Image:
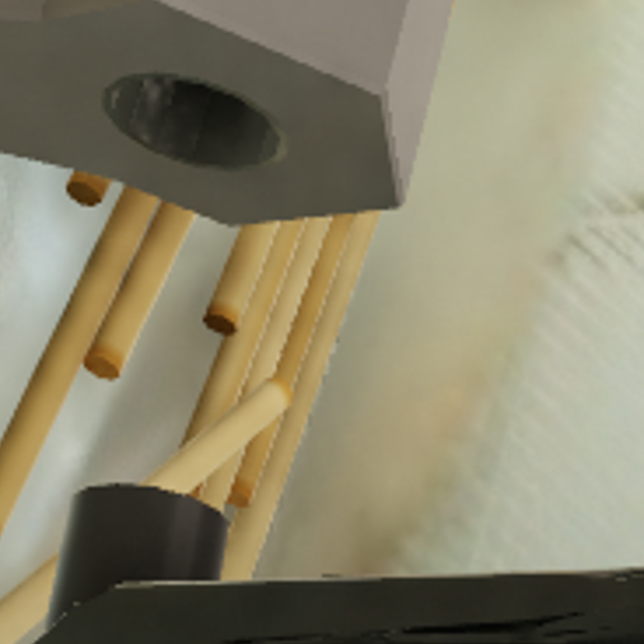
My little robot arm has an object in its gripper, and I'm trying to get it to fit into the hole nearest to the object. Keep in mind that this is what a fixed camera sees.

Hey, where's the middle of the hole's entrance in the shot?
(195, 124)
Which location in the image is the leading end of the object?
(149, 515)
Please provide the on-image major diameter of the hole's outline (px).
172 px
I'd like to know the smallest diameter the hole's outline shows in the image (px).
77 px
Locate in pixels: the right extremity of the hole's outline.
(279, 148)
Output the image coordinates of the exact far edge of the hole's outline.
(186, 160)
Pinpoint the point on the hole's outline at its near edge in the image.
(205, 85)
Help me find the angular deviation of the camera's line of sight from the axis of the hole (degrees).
63.9 degrees
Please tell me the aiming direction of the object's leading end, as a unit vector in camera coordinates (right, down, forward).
[0.12, -0.84, 0.52]
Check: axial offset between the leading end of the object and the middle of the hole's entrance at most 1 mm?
no
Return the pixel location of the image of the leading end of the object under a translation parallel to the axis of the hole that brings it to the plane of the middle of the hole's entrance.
(258, 136)
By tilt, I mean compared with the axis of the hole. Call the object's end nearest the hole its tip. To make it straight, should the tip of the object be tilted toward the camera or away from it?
The tip should be tilted 5.1° toward the camera.
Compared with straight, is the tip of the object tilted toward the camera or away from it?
The tip is tilted 5.1° away from the camera.
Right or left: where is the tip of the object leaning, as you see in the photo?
left
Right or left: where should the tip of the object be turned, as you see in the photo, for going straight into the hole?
right
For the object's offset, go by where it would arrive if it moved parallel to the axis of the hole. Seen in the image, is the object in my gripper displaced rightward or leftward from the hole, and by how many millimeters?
Rightward, 4.5 mm
